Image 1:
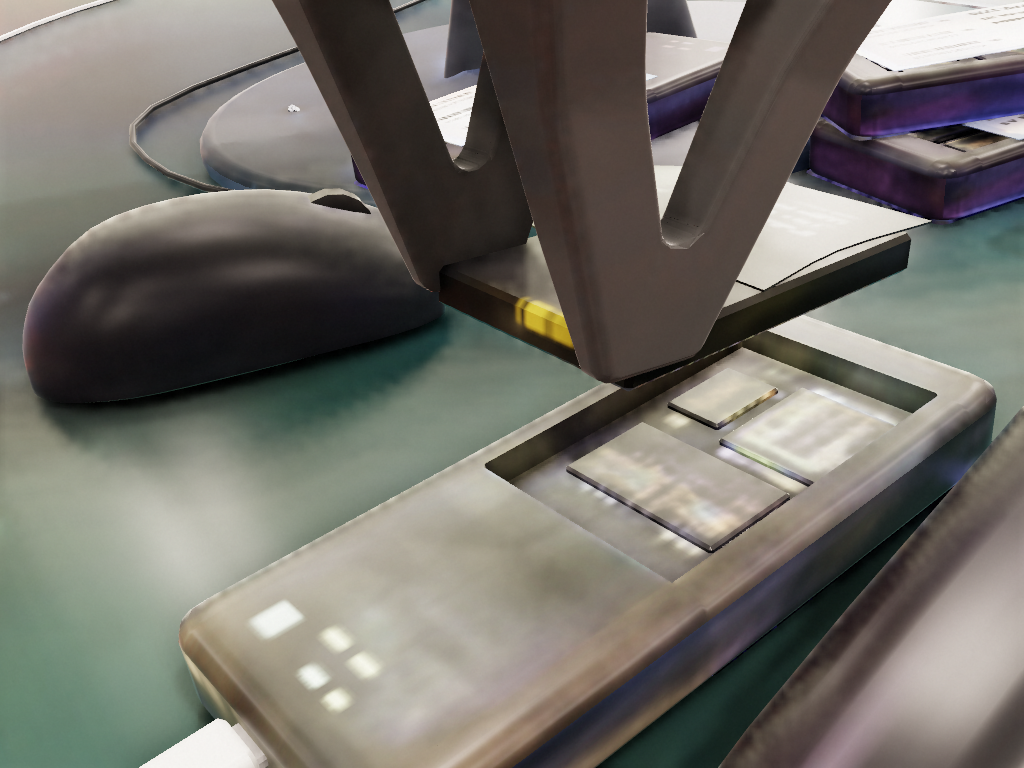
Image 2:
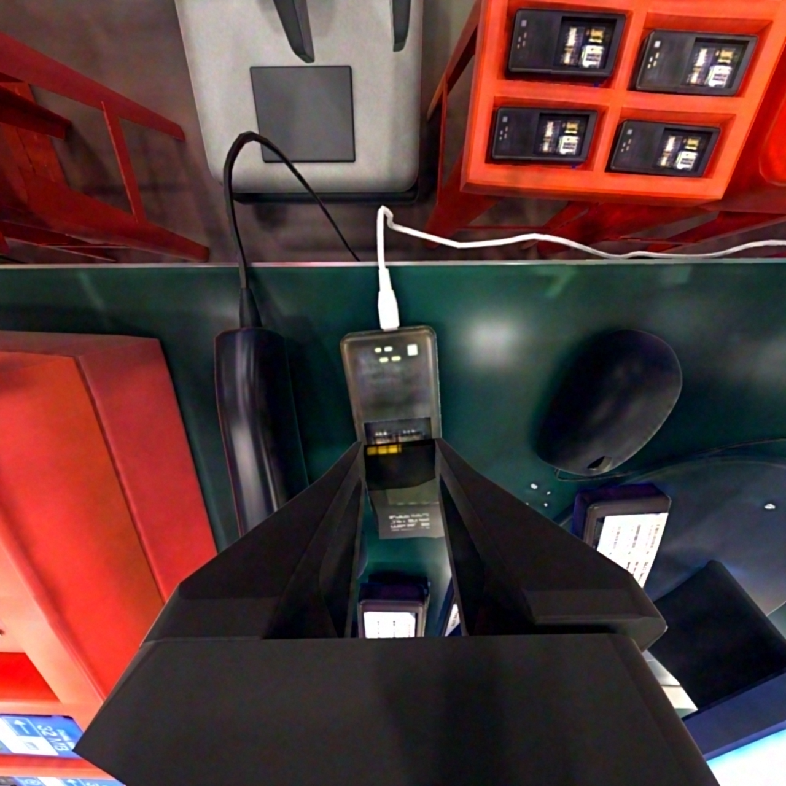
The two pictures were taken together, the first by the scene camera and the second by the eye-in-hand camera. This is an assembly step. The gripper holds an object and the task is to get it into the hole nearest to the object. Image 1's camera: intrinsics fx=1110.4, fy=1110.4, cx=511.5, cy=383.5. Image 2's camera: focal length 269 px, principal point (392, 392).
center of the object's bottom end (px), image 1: (678, 287)
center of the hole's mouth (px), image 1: (712, 429)
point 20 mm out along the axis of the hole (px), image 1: (710, 303)
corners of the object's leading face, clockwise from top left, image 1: (436, 304), (712, 213), (909, 271), (628, 395)
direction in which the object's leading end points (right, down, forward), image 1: [0.02, 0.89, 0.45]
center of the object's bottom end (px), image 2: (404, 484)
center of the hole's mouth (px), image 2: (401, 462)
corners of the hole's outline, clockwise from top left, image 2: (362, 422), (431, 416), (436, 498), (376, 503)
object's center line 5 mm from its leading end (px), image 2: (404, 492)
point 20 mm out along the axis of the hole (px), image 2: (402, 487)
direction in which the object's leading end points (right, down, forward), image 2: [0.01, -0.46, 0.89]
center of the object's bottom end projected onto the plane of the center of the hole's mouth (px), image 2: (403, 455)
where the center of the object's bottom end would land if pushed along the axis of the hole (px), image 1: (683, 441)
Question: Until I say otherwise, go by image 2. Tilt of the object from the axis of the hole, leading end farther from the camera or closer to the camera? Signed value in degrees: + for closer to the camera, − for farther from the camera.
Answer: 6
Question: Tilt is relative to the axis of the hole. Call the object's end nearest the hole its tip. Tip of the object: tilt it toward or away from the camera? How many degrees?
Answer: Away, 6°
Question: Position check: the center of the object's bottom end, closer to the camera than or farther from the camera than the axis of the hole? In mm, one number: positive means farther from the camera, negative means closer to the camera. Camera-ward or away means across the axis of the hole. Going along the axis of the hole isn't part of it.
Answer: -4.9
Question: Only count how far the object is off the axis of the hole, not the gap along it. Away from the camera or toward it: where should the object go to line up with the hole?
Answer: Away from it
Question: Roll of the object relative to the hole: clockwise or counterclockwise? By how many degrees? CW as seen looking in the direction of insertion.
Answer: counterclockwise, 1°
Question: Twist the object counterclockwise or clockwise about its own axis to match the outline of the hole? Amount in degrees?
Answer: clockwise, 1°
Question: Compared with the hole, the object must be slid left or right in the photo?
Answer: Left
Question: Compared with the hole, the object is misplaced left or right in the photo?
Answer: Right
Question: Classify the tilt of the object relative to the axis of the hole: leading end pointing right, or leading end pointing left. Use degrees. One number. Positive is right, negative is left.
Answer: 0
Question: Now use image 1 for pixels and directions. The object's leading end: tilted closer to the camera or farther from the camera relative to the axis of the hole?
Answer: closer
